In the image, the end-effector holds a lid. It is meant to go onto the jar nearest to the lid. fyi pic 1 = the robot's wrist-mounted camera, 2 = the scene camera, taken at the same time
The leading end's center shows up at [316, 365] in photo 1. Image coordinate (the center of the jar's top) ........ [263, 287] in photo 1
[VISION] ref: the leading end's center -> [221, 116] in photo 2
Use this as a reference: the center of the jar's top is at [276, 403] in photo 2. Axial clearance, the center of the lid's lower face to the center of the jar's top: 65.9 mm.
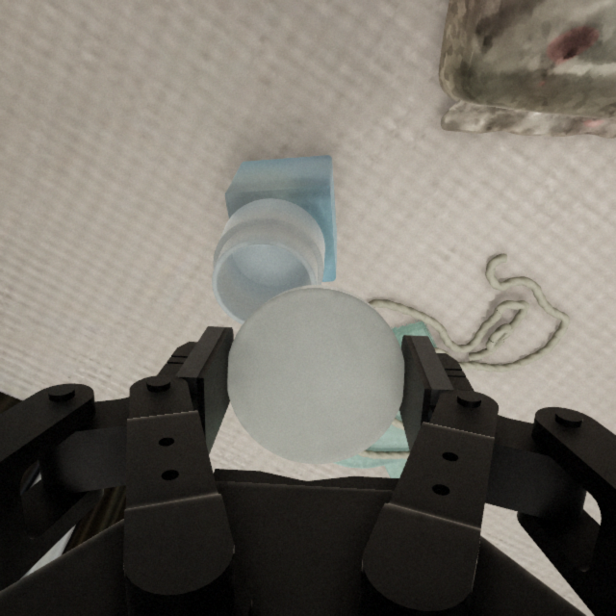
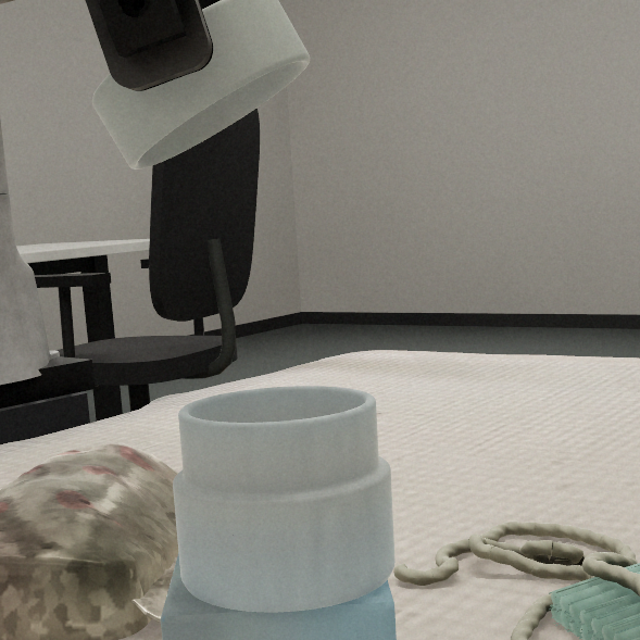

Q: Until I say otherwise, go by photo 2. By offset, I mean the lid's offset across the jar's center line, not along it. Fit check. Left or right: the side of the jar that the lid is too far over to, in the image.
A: Left
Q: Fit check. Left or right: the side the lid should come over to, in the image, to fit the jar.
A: Right
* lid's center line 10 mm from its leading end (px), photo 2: [199, 78]
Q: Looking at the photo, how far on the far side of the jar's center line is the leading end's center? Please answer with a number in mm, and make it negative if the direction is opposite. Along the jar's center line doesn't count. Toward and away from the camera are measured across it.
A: 26.1
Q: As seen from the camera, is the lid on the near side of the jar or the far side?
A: far
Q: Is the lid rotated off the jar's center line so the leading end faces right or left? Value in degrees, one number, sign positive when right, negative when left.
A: 27
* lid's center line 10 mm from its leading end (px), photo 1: [315, 371]
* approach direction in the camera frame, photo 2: [0.06, 0.98, 0.20]
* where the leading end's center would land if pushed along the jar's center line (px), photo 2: [241, 386]
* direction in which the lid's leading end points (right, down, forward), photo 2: [0.51, 0.85, 0.14]
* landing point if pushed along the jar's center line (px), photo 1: [322, 266]
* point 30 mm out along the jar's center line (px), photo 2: [267, 270]
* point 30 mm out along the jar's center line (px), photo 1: [254, 327]
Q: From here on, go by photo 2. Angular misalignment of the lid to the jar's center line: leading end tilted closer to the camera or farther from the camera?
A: closer
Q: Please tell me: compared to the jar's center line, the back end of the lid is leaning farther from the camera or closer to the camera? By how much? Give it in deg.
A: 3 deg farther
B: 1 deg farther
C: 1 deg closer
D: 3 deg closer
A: A
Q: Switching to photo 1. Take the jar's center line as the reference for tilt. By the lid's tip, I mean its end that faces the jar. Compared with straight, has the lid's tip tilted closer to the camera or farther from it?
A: Farther from the camera.
